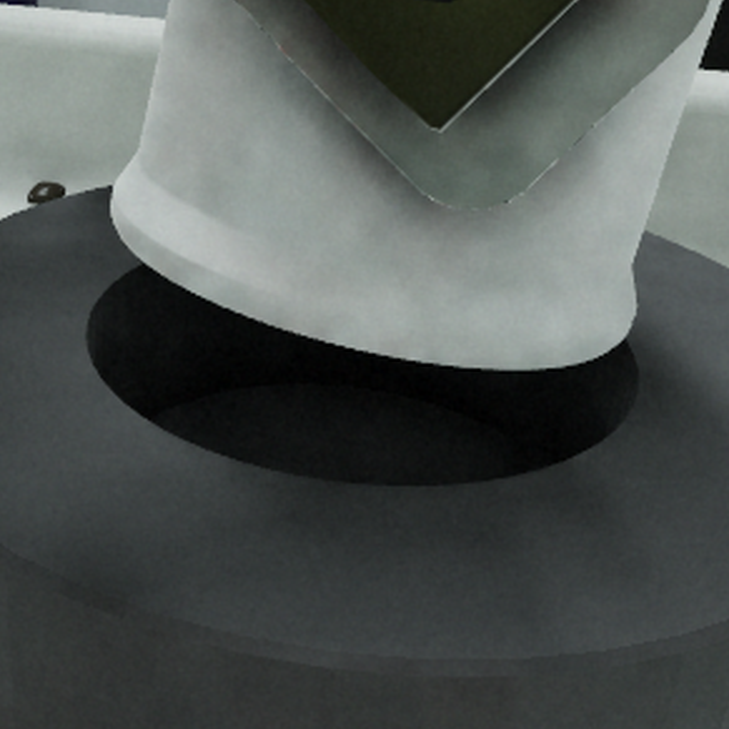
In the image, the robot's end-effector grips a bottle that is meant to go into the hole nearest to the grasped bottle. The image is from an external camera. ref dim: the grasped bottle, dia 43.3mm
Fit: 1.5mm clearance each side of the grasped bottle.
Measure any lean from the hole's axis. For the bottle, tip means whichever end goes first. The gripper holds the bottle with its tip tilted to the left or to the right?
The tip is tilted to the left.

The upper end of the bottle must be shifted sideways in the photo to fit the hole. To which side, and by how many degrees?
Left, 8°

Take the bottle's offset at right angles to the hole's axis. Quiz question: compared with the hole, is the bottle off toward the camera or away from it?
Away from it

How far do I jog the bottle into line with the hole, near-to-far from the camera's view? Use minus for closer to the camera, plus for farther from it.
-1.1 mm

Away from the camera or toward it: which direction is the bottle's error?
Away from the camera.

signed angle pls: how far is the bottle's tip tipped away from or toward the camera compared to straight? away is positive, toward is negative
-7°
